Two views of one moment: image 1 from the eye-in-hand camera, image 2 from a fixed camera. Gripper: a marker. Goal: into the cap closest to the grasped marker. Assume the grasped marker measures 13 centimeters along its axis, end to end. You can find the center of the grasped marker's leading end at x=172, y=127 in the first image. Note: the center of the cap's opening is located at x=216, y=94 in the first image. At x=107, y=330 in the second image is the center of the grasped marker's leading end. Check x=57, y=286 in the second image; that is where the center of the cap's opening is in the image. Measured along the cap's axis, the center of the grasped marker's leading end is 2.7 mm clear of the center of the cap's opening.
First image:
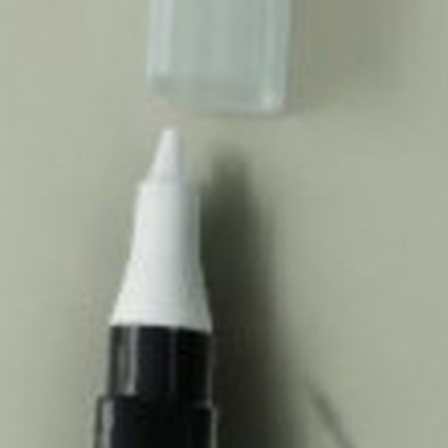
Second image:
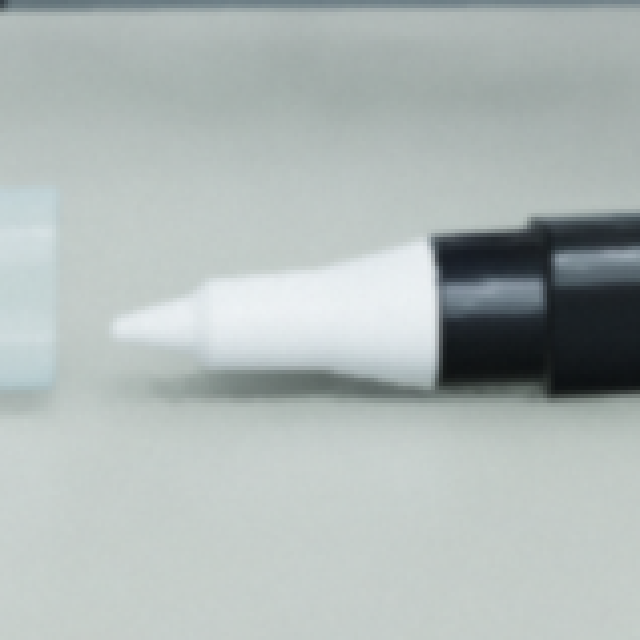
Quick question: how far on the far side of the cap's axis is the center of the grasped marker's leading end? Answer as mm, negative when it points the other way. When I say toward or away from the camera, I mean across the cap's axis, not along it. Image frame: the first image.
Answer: 2.1

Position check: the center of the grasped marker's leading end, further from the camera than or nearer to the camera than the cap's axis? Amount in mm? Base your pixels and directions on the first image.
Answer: 2.1 mm further
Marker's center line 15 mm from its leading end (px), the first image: x=162, y=301

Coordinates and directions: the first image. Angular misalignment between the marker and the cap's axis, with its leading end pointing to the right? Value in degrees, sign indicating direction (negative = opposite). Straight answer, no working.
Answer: -1
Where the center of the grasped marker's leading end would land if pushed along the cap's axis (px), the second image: x=55, y=331
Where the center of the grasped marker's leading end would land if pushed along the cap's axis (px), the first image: x=174, y=97
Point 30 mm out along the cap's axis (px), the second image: x=597, y=273
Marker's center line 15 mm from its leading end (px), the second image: x=386, y=315

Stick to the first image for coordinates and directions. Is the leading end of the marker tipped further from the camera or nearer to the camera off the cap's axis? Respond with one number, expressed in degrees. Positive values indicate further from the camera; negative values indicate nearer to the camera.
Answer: 1
